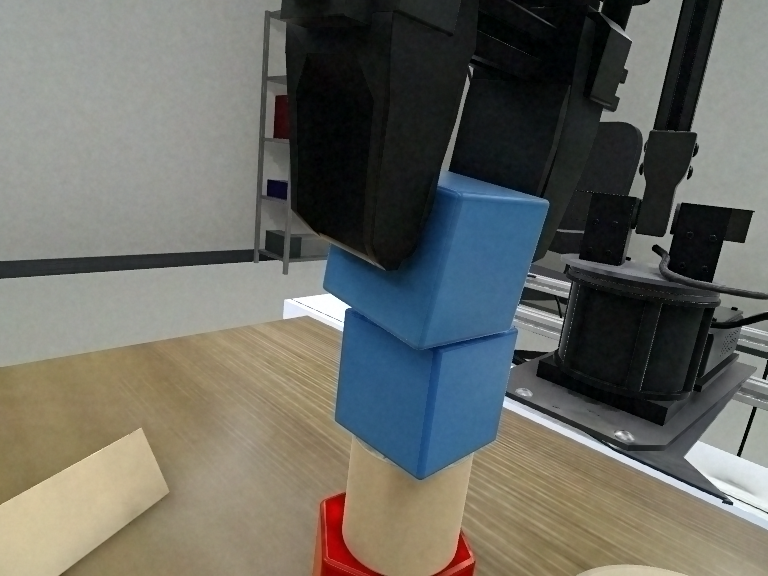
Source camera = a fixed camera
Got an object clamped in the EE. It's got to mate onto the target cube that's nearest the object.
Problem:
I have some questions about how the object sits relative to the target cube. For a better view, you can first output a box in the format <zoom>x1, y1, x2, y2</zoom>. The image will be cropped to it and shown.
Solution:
<zoom>230, 30, 590, 390</zoom>
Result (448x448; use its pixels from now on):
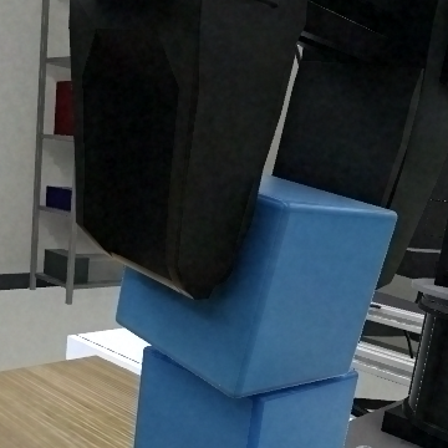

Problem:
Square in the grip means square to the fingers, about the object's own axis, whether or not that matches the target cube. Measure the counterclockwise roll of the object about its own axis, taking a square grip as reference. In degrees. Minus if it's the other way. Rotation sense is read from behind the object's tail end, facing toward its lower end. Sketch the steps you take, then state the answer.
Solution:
Across its lower end, its midline runs from (176, 316) to (298, 387)
Square in the fingers, that would run from (176, 316) to (298, 387)
So it's rolled about 0°
Answer: 0

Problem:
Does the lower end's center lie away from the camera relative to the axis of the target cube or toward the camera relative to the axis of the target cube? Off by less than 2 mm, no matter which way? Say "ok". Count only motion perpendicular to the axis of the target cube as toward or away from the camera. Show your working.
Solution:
Lower end at (231, 348), target cube at (250, 358)
Gap along the axis ≈ 2.6 mm
Pushed straight on, it lands at (229, 363)
Its miss has a component of 7.6 px toward the camera
Scale that way ≈ 1.64 px/mm
Offset = 7.6 / 1.64 = 4.6 mm
Answer: toward

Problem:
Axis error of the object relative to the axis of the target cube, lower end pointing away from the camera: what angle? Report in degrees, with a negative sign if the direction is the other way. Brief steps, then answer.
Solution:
Lower end at (231, 348)
20 mm back along its center line: (258, 236)
If it were straight, that would be at (246, 233)
The difference has a component of 0.8 px toward the camera
At about 0.58 px/mm, that's 0.8 / 0.58 = 1.4 mm
Its tail end leans asin(1.4 / 20) = 4° that way, so its lower end points away from the camera
Answer: +4

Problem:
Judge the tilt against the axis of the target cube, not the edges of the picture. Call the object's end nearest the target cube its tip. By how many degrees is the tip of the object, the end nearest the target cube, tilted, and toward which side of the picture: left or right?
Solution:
6° to the left
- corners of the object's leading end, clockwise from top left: (111, 322), (231, 312), (352, 375), (232, 402)
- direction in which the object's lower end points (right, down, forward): [-0.20, 0.93, 0.32]
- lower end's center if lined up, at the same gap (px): (252, 344)
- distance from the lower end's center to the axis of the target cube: 5.9 mm
